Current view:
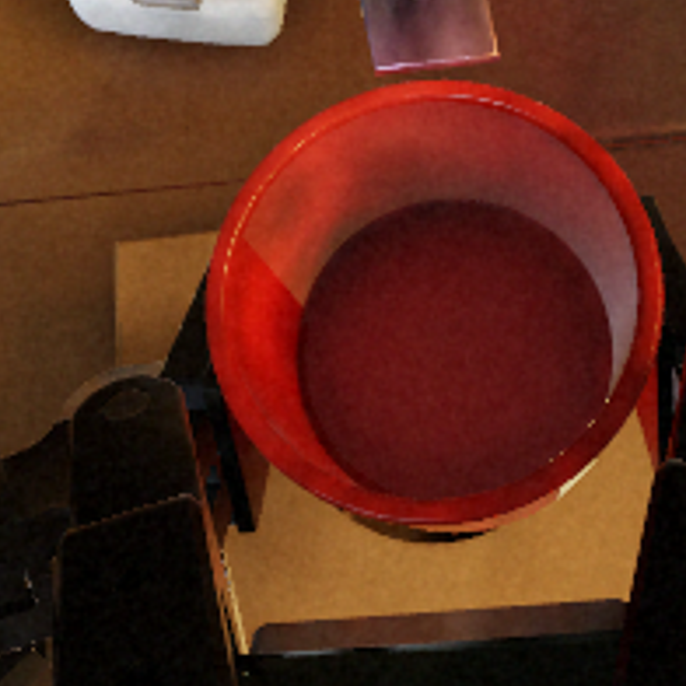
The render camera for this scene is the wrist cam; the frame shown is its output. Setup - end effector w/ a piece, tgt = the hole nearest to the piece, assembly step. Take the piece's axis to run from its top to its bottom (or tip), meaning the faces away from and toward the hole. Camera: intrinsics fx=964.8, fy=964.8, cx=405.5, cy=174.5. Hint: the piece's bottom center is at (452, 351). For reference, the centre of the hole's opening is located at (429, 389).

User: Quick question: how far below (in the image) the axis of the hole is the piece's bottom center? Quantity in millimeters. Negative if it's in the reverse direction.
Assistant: 3.5
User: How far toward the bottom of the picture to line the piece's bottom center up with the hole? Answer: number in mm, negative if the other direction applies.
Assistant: -3.5
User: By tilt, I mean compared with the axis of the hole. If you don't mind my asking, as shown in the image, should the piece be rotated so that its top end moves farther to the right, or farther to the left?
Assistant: Its top end should move 10° farther to the right.
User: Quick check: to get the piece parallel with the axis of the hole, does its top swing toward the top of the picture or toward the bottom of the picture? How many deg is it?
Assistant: up, 4 degrees
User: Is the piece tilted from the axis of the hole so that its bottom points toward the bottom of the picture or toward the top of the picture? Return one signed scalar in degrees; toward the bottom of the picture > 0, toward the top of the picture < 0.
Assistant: -4
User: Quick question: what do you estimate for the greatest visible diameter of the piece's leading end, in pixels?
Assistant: 342 px
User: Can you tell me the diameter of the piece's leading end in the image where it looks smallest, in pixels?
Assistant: 338 px
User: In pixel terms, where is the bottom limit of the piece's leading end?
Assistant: (457, 533)
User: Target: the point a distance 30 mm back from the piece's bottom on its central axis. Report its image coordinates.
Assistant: (432, 294)
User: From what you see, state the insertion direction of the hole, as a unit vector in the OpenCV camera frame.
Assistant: [-0.04, 0.45, 0.89]
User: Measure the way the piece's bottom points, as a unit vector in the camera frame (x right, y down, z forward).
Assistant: [0.12, 0.39, 0.91]
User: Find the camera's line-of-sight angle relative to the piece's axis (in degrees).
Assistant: 13 degrees
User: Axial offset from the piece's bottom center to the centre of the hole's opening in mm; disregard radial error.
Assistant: Hard to tell from nearly end-on: roughly 20 to 39 mm. A look from the side would help.
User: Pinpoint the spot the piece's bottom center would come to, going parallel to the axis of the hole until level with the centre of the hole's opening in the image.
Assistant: (434, 409)
